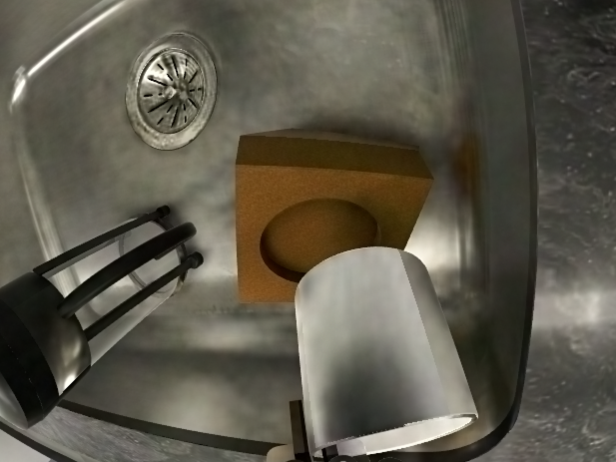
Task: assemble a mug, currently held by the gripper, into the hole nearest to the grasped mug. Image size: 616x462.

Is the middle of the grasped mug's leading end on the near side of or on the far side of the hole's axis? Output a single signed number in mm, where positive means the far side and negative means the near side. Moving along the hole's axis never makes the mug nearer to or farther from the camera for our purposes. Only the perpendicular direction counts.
-1
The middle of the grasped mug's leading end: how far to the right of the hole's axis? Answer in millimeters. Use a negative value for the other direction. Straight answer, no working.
20
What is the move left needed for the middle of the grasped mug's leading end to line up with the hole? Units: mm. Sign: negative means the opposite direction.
20
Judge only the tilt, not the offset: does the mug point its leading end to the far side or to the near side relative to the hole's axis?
near side
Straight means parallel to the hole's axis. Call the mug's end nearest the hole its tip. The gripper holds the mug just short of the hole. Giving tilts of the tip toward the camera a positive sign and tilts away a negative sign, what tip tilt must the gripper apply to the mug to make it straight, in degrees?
-5°
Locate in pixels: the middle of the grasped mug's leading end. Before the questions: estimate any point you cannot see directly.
(361, 286)
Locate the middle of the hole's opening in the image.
(320, 246)
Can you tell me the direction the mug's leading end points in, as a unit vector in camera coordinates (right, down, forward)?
[-0.17, -0.83, 0.52]
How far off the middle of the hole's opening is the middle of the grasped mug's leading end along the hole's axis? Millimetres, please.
38 mm
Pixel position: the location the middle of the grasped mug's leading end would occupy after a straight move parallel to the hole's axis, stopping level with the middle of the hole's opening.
(351, 239)
